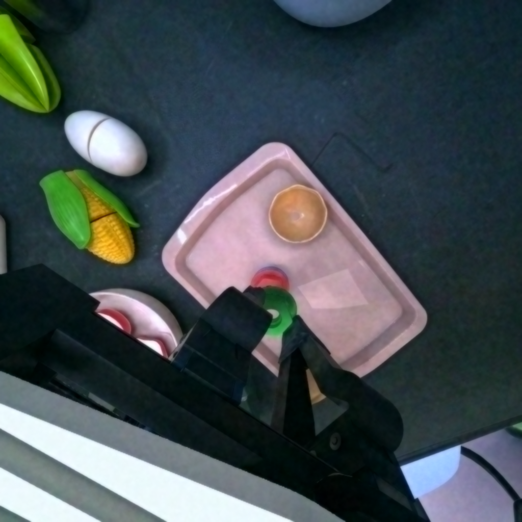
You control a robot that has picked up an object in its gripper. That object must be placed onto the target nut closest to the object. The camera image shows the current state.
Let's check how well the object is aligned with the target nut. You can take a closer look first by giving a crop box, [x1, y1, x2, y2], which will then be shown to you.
[210, 260, 320, 370]
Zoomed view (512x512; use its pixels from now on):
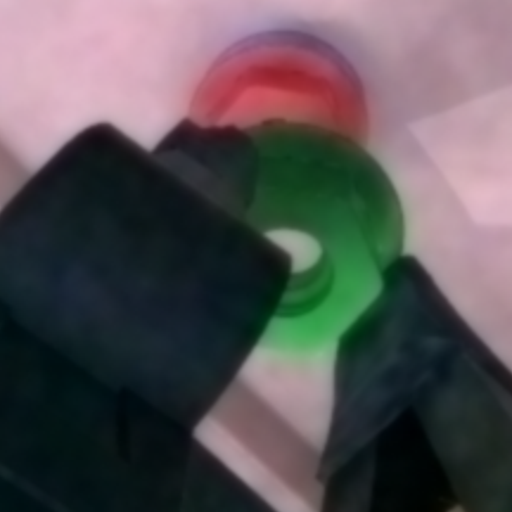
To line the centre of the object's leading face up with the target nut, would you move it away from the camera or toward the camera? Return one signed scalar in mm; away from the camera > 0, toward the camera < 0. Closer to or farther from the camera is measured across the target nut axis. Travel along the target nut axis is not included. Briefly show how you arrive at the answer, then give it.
Leading end at [285, 228], target nut at [277, 153]
Gap along the axis ≈ 32.3 mm
Pushed straight on, it lands at [285, 145]
Its miss has a component of 8.2 px toward the camera
Scale that way ≈ 5.27 px/mm
Offset = 8.2 / 5.27 = 1.6 mm
=> +1.6
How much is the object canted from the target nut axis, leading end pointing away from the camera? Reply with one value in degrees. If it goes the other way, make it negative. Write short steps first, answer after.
Leading end at [285, 228]
10 mm back along its center line: [285, 262]
If it were straight, that would be at [285, 261]
The difference has a component of 0.8 px away from the camera
At about 6.6 px/mm, that's 0.8 / 6.6 = 0.1 mm
Its rear end leans asin(0.1 / 10) = 1° that way, so its leading end points toward the camera
=> -1
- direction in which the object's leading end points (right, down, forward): [0.05, -0.26, 0.97]
